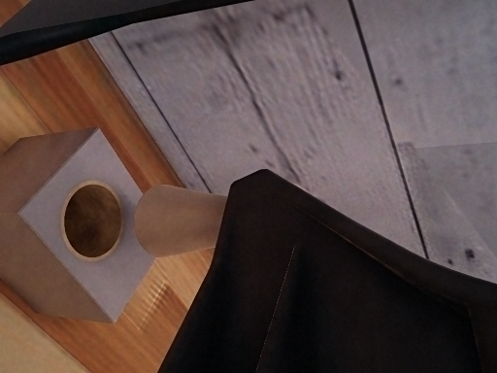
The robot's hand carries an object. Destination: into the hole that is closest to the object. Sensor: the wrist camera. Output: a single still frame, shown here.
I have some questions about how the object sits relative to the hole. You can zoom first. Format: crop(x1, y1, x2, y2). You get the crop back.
crop(40, 60, 300, 320)
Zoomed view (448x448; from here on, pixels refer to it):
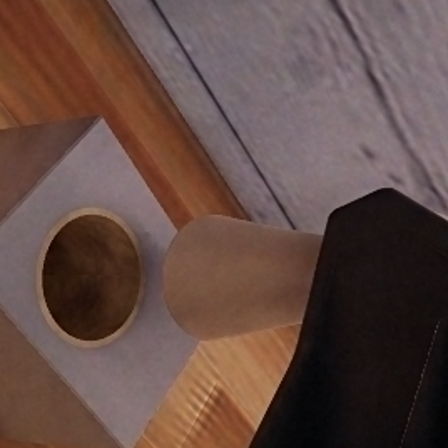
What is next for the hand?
Swing the object's rear end 10° away from the camera, pivoting on its leading end. Move the object 8.4 mm toward the camera. Then push it straight in.
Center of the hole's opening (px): [94, 277]
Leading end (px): [212, 277]
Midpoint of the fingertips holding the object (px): [402, 232]
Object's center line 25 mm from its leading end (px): [304, 277]
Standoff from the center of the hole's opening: 23.2 mm
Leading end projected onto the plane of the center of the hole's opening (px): [126, 278]
